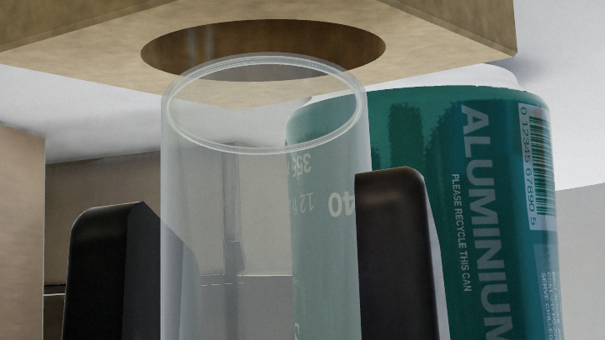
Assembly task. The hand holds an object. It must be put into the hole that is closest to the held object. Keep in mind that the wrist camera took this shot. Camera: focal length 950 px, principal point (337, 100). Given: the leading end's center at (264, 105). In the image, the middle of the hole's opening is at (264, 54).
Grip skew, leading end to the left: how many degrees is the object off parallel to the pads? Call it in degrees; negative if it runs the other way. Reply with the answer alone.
0.3
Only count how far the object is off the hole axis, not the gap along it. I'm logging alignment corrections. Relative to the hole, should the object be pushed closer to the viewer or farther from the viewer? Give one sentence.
It should be pushed closer to the viewer.
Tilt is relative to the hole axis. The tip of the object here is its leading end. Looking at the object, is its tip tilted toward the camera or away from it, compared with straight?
away
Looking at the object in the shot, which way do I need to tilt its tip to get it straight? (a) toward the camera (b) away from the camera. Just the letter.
a
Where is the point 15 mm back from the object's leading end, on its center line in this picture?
(269, 226)
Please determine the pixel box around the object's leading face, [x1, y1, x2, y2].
[160, 51, 366, 150]
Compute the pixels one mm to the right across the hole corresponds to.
8.7
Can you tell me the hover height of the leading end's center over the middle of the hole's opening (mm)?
5.4
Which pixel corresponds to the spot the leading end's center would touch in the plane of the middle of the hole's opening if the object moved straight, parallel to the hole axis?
(263, 61)
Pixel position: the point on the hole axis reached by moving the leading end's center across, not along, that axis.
(266, 100)
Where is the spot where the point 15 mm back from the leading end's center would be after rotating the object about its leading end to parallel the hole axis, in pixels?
(269, 234)
